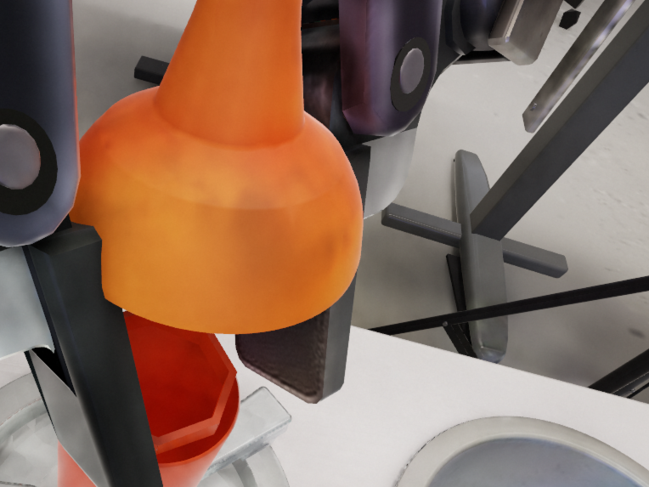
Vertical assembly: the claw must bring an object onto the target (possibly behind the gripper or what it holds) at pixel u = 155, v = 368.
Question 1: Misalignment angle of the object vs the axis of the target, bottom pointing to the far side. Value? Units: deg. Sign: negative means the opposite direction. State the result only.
-4
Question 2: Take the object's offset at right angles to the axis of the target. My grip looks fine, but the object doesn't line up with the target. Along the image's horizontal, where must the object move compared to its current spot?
To the left of it.
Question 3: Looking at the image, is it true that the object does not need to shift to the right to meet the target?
Yes
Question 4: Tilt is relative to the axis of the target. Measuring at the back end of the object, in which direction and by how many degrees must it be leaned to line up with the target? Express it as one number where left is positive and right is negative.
-5°
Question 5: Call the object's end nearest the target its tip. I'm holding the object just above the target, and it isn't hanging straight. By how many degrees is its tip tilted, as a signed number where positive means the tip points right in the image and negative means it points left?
5°
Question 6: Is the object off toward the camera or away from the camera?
toward the camera
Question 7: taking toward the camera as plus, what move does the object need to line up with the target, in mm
-0.7 mm
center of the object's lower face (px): (208, 228)
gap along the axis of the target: 32.1 mm
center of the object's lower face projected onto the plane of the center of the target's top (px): (171, 375)
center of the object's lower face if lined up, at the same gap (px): (184, 218)
